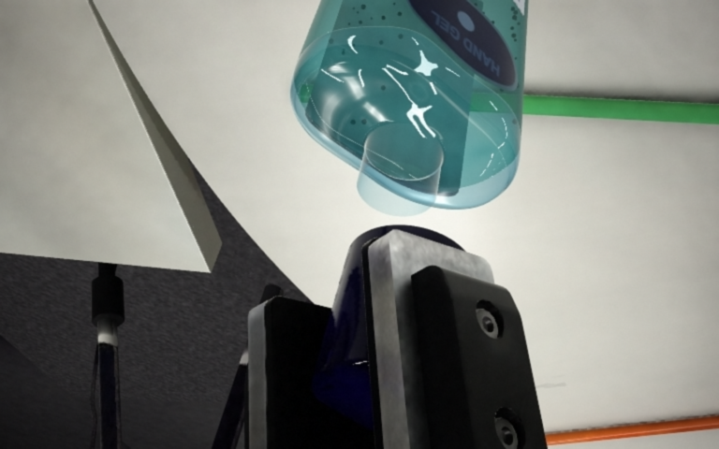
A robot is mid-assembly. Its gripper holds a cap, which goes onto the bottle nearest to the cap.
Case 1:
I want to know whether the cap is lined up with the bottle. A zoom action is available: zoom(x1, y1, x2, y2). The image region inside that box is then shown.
zoom(260, 80, 530, 350)
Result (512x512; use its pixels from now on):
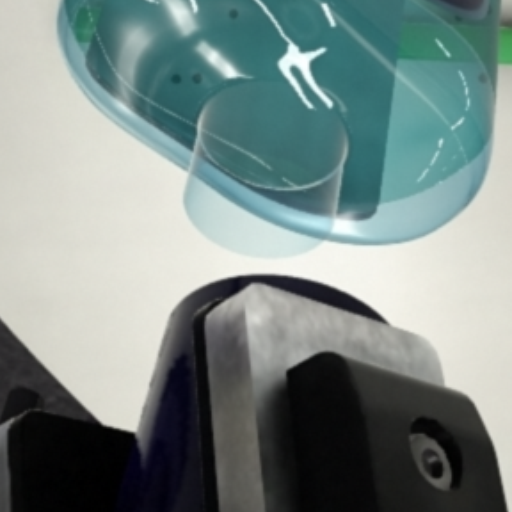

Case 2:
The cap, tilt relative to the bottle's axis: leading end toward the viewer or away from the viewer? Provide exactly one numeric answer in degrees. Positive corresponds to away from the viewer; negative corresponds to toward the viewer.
+1

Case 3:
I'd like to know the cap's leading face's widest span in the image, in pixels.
245

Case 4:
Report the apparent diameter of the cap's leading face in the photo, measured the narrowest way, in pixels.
146

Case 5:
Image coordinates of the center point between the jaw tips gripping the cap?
(201, 397)

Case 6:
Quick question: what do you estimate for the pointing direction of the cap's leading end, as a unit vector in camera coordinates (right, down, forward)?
[0.19, -0.75, 0.63]

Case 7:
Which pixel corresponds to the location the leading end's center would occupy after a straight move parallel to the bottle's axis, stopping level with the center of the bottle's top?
(319, 158)

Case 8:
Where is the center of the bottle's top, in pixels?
(275, 135)

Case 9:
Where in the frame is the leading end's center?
(285, 352)

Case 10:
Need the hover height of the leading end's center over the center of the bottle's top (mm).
24.9

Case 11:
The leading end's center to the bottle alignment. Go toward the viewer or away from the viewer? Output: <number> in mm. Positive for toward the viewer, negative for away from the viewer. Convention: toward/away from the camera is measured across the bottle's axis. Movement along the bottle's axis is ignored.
+2.2

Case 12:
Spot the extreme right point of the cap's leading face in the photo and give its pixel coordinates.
(406, 377)

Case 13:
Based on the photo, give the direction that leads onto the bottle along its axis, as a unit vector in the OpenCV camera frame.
[0.18, -0.76, 0.62]

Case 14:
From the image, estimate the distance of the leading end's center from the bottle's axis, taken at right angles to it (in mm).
5.3
